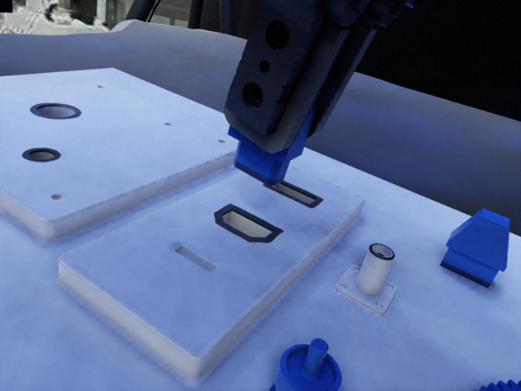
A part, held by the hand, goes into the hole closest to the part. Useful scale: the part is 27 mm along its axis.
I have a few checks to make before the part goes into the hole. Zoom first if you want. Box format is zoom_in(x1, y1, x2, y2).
zoom_in(190, 120, 320, 250)
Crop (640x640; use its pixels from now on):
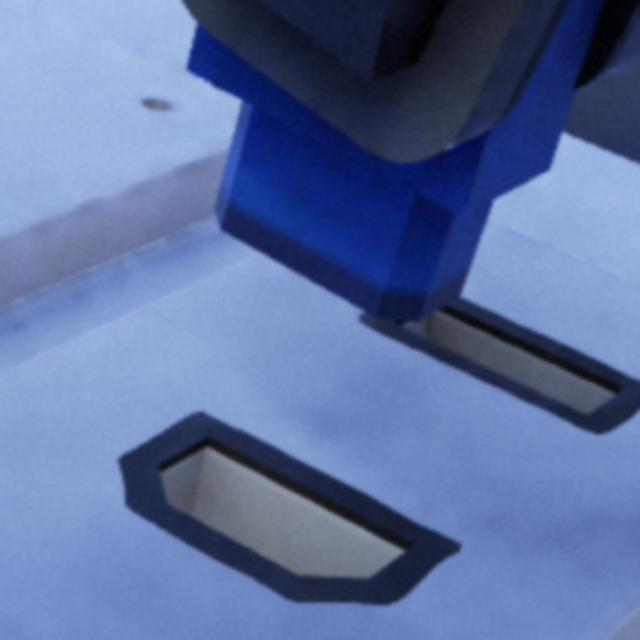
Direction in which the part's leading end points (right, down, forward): [-0.26, 0.82, 0.51]
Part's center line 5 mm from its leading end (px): (348, 192)
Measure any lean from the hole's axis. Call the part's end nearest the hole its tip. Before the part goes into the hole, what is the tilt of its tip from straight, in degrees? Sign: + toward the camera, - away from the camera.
-3.2°
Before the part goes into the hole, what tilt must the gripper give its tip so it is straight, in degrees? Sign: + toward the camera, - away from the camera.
+3.2°
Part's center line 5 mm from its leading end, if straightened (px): (343, 189)
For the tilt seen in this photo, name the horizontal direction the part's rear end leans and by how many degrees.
Right, 3.6°
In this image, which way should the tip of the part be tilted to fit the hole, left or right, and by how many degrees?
Right, 3.6 degrees
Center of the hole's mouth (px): (271, 511)
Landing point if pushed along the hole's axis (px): (272, 509)
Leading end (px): (328, 257)
